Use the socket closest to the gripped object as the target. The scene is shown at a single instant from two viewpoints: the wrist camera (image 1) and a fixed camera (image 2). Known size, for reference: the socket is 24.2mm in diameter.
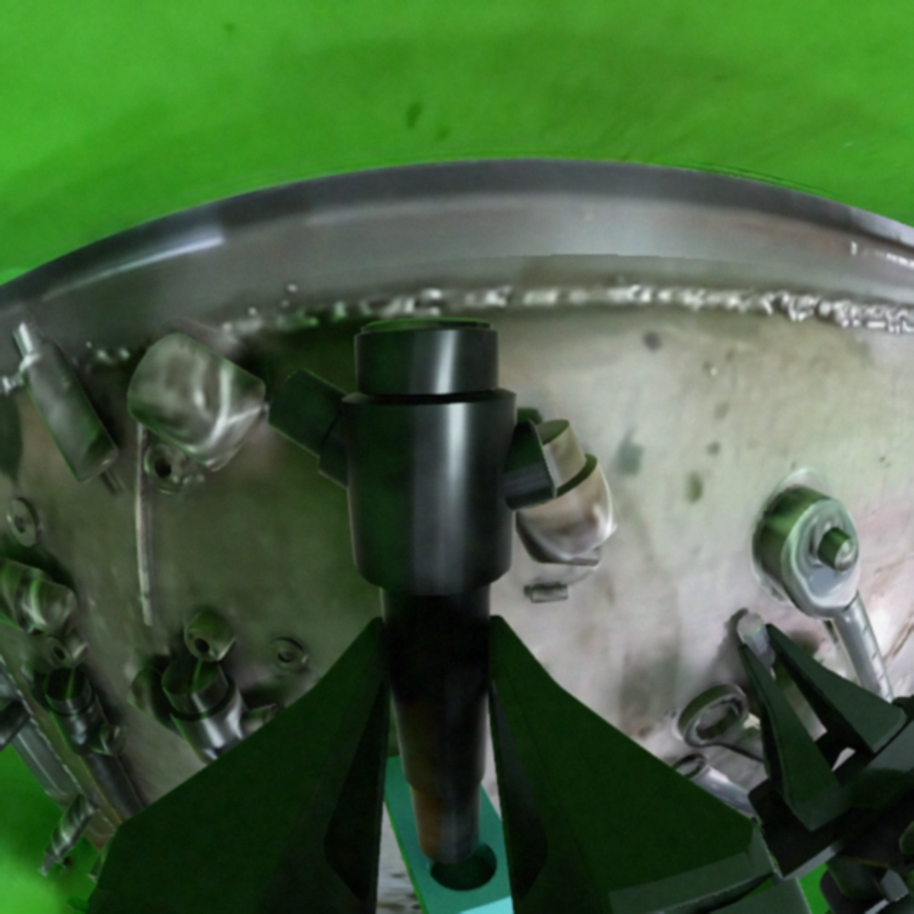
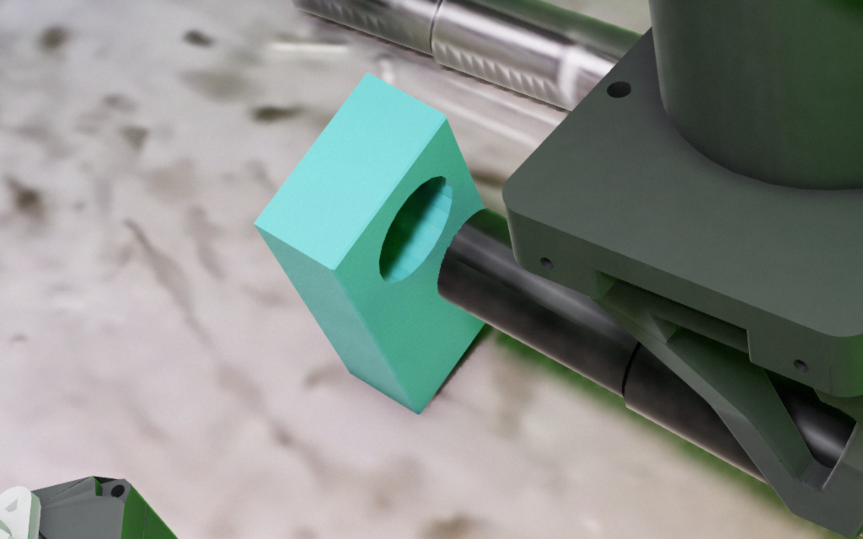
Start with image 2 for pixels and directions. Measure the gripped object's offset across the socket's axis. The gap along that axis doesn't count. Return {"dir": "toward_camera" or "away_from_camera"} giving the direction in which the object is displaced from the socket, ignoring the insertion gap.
{"dir": "away_from_camera"}
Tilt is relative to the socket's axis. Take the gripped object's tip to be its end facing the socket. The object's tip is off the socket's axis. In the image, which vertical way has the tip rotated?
Down
